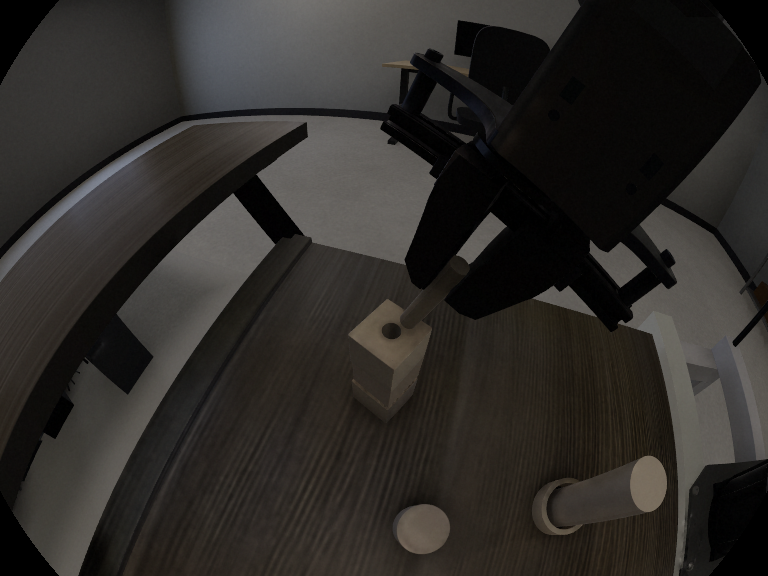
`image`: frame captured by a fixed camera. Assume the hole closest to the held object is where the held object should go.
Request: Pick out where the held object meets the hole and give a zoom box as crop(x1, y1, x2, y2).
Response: crop(350, 260, 450, 360)
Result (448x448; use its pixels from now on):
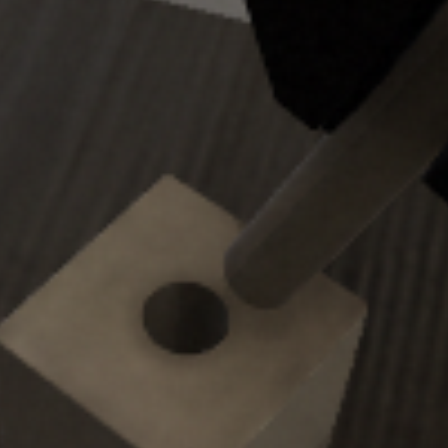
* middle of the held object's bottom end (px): [259, 273]
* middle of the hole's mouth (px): [186, 317]
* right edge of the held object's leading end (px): [296, 285]
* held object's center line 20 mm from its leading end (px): [345, 182]
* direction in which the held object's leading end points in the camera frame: [-0.34, 0.51, 0.79]
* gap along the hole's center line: 5.6 mm
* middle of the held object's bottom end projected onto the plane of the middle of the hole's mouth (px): [254, 304]
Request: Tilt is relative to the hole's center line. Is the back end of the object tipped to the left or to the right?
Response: right
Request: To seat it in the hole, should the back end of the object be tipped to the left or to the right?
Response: left
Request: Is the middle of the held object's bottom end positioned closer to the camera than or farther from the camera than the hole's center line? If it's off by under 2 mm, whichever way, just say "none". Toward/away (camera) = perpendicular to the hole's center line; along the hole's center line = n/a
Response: farther
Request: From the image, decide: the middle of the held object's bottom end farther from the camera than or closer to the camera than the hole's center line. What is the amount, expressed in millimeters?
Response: 2.9 mm farther
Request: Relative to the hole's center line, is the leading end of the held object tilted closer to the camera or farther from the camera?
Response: farther
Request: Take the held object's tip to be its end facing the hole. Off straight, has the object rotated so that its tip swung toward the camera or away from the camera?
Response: Away from the camera
